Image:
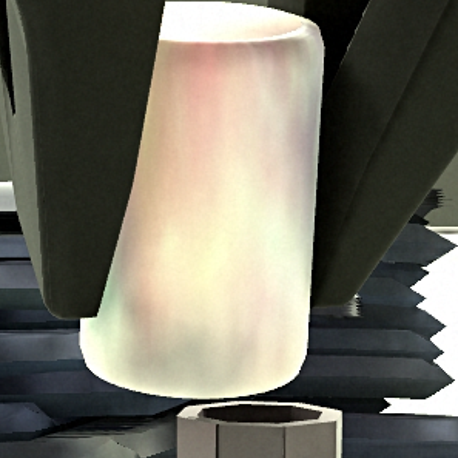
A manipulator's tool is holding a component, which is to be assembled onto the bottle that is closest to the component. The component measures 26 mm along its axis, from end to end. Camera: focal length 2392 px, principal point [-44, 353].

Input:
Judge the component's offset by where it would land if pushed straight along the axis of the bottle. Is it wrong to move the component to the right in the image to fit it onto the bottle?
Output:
No
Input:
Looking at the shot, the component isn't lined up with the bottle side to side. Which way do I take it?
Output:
Right
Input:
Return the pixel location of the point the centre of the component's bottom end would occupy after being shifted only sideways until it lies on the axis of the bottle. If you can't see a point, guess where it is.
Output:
[260, 360]
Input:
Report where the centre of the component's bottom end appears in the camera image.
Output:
[192, 364]
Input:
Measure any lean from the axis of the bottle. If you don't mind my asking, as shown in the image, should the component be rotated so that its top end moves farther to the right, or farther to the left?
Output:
Its top end should move 2° farther to the left.
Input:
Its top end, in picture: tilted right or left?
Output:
right
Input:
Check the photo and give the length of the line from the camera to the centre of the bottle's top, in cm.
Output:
18.2 cm
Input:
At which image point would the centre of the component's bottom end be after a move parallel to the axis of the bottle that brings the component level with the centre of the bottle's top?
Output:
[191, 418]
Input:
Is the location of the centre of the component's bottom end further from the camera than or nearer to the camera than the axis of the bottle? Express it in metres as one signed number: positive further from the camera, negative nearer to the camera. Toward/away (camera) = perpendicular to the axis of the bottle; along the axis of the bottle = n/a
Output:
-0.0028
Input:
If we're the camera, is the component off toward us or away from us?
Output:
toward us
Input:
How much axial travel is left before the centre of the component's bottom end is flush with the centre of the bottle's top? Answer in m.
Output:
0.0041 m
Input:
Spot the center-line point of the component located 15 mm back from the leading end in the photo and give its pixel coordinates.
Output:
[200, 169]
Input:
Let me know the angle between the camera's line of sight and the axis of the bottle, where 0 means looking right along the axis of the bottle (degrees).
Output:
81
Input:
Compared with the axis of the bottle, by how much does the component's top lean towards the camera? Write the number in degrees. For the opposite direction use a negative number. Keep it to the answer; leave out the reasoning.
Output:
+12
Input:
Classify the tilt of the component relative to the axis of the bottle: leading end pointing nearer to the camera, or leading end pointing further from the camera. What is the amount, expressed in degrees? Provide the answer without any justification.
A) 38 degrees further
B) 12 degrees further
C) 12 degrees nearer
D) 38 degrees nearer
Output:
B
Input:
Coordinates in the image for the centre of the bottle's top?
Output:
[260, 413]
